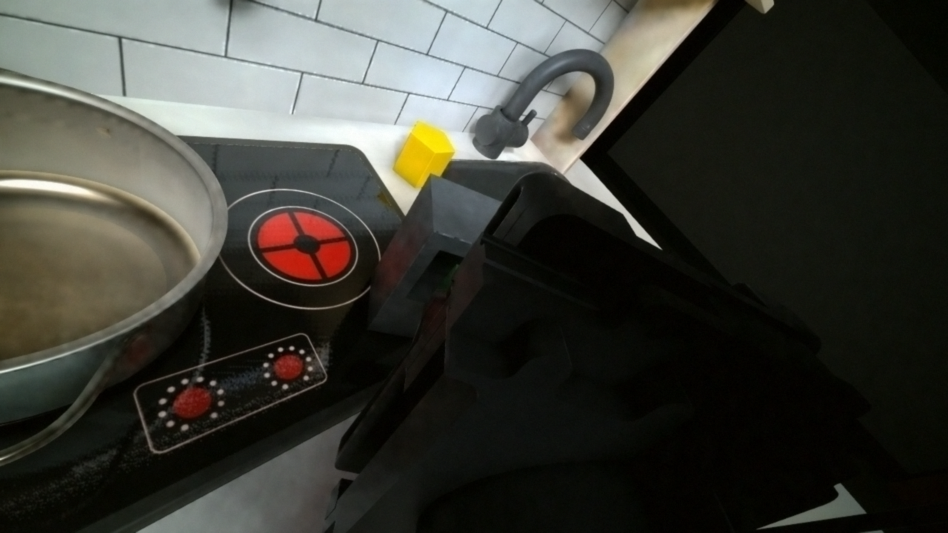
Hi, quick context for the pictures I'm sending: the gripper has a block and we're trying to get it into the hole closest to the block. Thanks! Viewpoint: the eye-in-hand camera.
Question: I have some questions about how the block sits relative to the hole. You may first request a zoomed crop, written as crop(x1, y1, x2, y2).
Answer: crop(380, 180, 560, 360)
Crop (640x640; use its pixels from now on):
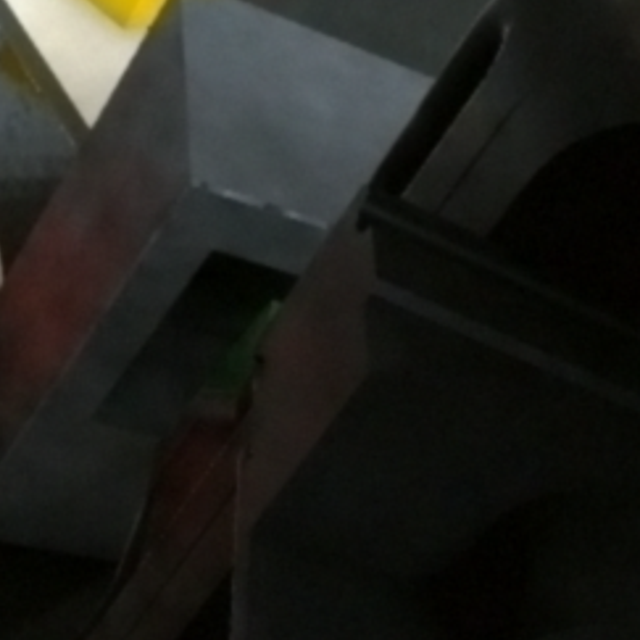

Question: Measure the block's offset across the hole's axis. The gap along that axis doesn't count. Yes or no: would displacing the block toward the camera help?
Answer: Yes

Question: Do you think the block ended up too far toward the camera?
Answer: No

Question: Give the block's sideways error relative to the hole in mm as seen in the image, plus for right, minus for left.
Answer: +7.6 mm

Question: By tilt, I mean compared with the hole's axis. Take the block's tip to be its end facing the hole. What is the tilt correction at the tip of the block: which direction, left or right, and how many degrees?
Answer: Left, 11°

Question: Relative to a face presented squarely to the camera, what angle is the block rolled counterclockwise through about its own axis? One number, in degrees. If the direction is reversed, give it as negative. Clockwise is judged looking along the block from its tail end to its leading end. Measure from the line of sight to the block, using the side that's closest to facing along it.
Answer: -22

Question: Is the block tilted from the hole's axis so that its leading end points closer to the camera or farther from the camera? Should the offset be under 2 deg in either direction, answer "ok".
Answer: ok

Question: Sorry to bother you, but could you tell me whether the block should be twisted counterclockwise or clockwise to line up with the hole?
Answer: Clockwise

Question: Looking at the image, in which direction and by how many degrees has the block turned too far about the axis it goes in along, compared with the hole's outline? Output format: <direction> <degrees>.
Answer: counterclockwise 3
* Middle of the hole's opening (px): (236, 365)
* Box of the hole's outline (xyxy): [87, 249, 396, 459]
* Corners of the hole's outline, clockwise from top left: (212, 249), (396, 305), (256, 459), (87, 421)
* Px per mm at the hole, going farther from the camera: 4.4
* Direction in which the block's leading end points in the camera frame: [0.09, -0.76, 0.65]
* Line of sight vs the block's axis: 54 deg
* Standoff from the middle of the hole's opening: 6.8 mm
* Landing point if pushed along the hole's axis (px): (291, 372)
